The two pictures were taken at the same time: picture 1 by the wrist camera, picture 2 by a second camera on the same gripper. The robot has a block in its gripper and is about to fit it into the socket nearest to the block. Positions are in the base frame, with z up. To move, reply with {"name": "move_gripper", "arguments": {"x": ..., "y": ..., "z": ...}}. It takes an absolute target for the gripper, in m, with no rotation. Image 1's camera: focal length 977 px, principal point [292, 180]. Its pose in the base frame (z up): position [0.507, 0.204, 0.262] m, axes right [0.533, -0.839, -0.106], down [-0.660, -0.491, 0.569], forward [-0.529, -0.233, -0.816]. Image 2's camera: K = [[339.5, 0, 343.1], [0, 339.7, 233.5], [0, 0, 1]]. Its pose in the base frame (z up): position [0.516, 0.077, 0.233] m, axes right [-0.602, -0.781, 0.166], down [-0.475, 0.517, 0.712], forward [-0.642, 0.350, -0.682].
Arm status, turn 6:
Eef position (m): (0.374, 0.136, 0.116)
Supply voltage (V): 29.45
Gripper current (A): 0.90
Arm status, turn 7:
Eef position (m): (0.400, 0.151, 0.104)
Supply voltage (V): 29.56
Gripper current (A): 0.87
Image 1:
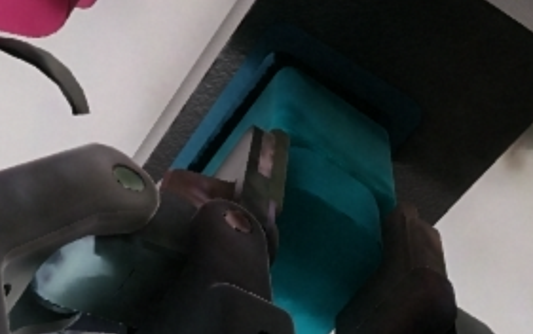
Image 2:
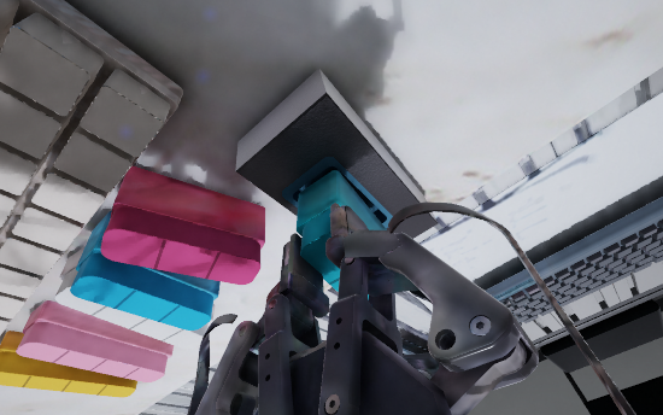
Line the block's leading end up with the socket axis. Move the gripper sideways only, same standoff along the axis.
{"name": "move_gripper", "arguments": {"x": 0.400, "y": 0.152, "z": 0.104}}
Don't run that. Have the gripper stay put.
{"name": "move_gripper", "arguments": {"x": 0.400, "y": 0.151, "z": 0.104}}
